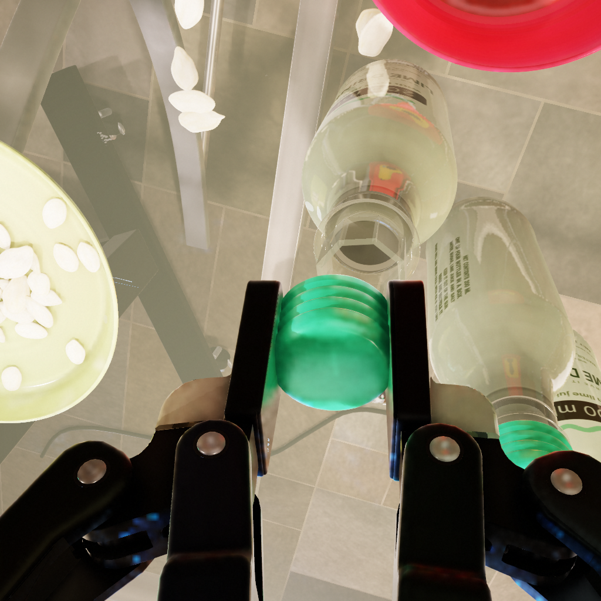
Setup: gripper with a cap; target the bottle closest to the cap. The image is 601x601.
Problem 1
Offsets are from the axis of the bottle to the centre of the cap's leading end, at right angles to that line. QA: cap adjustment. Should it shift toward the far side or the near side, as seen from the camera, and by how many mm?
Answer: Near side, 10 mm
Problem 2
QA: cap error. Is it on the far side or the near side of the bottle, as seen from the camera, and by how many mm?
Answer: Far side, 10 mm
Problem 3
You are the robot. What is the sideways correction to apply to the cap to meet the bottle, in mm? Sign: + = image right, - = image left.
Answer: +4 mm
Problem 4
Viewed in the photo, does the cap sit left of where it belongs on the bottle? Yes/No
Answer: Yes
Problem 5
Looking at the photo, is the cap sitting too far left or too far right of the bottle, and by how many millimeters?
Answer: Too far left, 4 mm
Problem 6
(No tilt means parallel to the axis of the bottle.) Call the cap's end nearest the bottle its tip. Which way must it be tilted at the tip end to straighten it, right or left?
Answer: right
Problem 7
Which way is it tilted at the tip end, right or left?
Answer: left
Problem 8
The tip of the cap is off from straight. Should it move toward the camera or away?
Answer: away
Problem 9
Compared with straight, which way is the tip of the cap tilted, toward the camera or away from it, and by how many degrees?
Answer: Toward the camera, 8°
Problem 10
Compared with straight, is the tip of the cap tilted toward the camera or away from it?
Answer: The tip is tilted 8° toward the camera.
